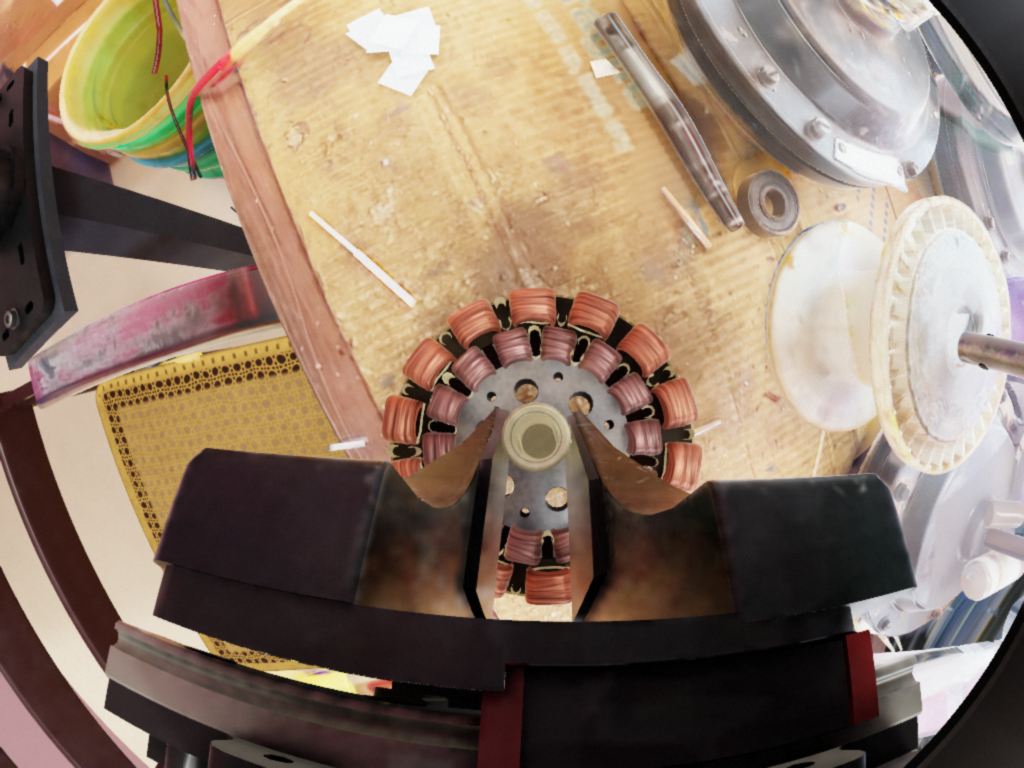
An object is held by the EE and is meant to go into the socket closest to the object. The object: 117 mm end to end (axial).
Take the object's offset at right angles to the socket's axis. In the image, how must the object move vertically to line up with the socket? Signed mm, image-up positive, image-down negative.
+4 mm

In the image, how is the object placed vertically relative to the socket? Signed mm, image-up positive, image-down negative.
-4 mm

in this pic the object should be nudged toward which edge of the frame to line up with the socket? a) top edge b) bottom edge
a

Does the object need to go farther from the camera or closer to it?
Farther from the camera, by 3 mm.

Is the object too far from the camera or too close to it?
Too close to the camera, by 3 mm.

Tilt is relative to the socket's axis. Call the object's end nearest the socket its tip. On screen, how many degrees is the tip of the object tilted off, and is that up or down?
4°, up

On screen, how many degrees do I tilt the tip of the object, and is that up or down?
4°, down

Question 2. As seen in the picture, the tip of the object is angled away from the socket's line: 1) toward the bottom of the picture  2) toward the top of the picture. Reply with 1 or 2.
2

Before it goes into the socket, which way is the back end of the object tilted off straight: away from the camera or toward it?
The back end is tilted 3° toward the camera.
